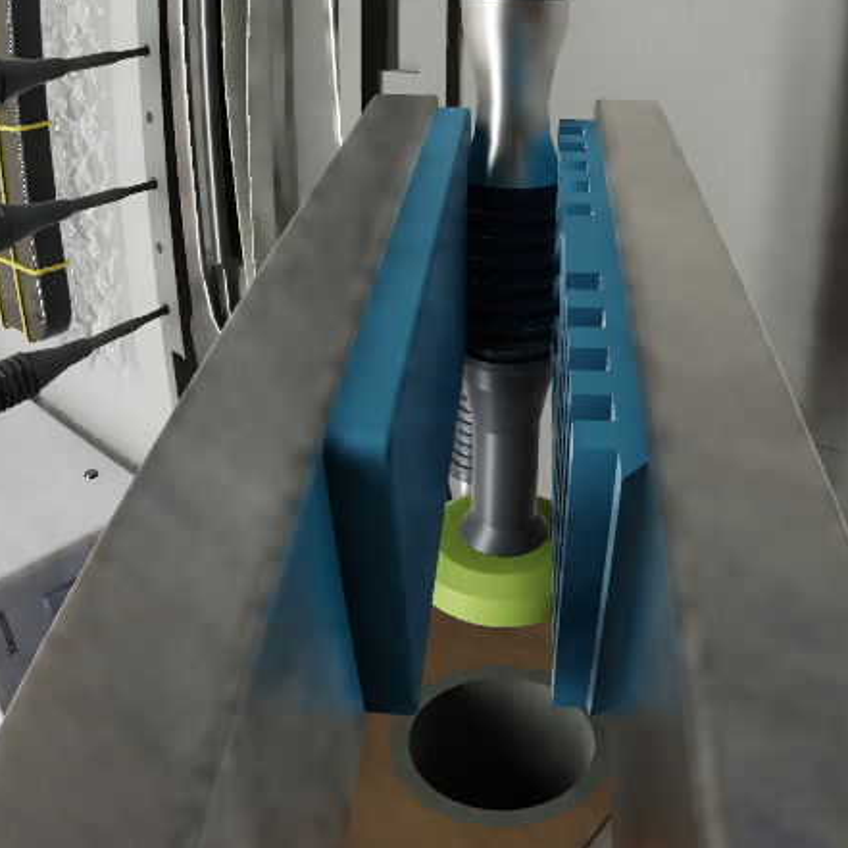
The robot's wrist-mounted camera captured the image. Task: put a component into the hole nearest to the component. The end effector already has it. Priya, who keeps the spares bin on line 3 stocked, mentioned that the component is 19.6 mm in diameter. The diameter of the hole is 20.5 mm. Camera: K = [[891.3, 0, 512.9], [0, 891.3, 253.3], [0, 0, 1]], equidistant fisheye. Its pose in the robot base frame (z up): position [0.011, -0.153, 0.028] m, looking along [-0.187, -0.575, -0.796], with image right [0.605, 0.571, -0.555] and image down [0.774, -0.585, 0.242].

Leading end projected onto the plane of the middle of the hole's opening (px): (502, 686)
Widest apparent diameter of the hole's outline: 186 px
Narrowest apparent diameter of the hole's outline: 132 px
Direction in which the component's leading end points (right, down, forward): [-0.02, 0.95, 0.31]
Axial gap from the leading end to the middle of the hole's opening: 17.8 mm
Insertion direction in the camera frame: [-0.01, 0.95, 0.30]
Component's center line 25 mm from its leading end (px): (507, 364)
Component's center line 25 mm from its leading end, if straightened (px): (504, 362)

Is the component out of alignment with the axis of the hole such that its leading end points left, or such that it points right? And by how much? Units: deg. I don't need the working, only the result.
Left, 1°

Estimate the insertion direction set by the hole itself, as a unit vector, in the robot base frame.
[0.68, -0.74, 0.00]

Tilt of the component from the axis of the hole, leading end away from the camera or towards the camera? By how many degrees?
Away, 1°
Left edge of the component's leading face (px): (412, 569)

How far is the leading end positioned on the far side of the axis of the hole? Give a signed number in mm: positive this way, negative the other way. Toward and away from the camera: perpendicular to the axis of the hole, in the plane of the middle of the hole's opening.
8.7
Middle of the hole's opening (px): (501, 739)

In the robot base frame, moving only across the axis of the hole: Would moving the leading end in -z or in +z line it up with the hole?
+z

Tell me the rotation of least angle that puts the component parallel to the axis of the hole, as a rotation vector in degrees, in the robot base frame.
[0, 0, 1]
